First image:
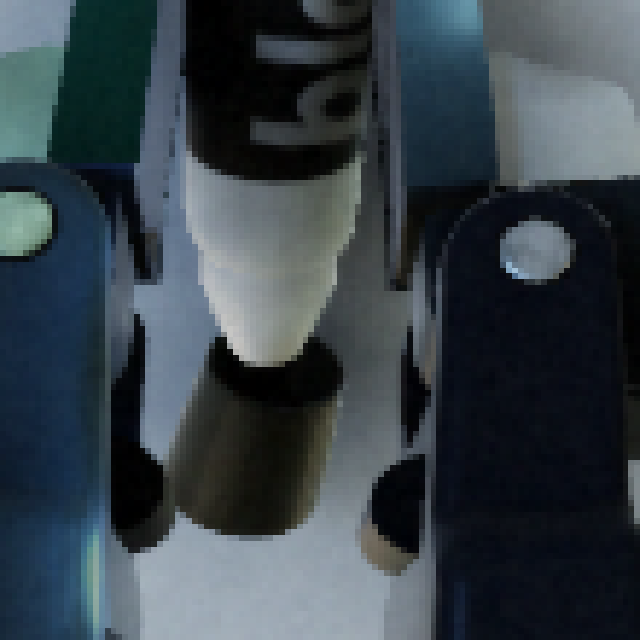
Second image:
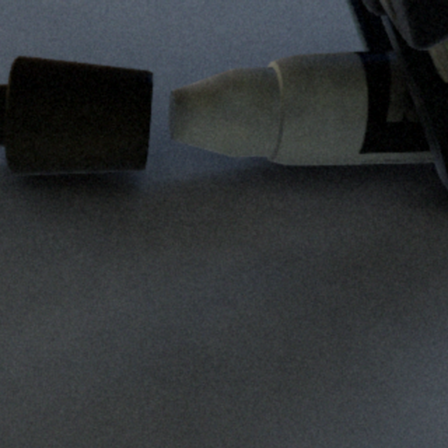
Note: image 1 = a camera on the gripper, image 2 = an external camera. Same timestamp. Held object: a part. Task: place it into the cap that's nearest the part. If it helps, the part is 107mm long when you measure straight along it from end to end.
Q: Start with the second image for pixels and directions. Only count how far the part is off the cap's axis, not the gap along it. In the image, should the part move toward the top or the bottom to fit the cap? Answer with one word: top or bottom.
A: bottom
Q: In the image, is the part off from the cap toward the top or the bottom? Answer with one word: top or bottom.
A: top
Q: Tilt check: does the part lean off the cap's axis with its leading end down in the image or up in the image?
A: down
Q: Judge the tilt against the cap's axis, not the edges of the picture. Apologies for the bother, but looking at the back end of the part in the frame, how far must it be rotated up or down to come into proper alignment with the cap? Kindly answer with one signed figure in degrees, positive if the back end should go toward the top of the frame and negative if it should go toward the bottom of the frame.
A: -4°
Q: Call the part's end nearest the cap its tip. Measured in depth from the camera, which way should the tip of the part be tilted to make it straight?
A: Away from the camera
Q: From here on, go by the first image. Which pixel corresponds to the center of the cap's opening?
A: (276, 365)
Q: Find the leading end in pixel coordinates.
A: (265, 343)
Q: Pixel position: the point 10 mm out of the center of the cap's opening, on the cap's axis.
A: (294, 303)
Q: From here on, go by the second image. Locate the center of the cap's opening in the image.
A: (149, 121)
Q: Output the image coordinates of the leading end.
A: (171, 115)
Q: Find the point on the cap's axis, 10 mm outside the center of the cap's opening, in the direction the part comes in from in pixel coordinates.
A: (211, 123)
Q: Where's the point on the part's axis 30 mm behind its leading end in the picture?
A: (357, 108)
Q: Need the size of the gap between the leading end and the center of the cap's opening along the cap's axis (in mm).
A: 3.6 mm
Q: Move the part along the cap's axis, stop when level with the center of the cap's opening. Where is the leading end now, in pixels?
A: (150, 114)
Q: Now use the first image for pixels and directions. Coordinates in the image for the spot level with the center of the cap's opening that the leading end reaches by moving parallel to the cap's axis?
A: (259, 364)
